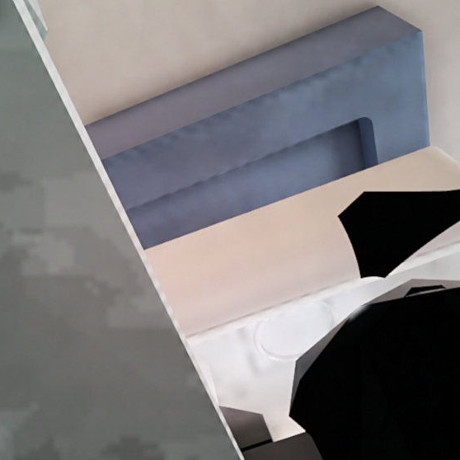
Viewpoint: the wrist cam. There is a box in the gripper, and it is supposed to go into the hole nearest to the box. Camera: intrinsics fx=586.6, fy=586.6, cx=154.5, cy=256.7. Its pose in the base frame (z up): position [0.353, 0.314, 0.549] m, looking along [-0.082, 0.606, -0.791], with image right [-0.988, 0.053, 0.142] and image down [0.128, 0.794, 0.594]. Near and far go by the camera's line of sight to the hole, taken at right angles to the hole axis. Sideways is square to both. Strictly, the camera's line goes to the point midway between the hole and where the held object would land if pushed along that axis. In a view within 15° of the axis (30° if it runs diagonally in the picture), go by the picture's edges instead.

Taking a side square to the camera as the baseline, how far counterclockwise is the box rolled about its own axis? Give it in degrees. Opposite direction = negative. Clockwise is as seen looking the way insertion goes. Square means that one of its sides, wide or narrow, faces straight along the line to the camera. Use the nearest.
-8

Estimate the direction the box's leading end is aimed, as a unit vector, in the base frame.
[0.01, 0.00, -1.00]

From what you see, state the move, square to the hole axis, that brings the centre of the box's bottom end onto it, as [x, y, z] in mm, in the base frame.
[2.2, 8.0, 0.0]

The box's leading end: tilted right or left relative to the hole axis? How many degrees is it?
0°

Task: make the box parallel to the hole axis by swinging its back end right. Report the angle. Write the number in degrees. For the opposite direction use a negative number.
0

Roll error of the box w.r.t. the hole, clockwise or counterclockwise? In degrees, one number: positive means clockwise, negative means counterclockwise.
2

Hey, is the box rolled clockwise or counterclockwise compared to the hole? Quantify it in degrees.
Clockwise, 2°

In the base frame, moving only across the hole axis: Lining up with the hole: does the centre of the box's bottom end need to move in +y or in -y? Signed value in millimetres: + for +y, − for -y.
8

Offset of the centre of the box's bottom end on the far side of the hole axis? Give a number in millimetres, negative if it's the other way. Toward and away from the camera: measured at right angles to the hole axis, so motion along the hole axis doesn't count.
-7

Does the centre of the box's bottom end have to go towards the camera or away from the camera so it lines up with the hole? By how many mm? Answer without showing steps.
Away, 7 mm

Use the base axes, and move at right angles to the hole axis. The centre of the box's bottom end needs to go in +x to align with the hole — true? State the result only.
Yes
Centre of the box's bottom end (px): (293, 324)
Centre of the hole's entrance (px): (255, 283)
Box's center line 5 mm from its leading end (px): (299, 337)
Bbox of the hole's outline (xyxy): [72, 113, 399, 406]
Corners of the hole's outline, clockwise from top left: (72, 230), (371, 113), (399, 325), (172, 406)
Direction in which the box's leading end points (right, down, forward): [-0.15, -0.59, 0.79]
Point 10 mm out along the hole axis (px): (264, 304)
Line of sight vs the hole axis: 43°
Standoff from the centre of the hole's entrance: 28 mm
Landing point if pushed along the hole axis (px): (263, 263)
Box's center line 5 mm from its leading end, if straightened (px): (299, 337)
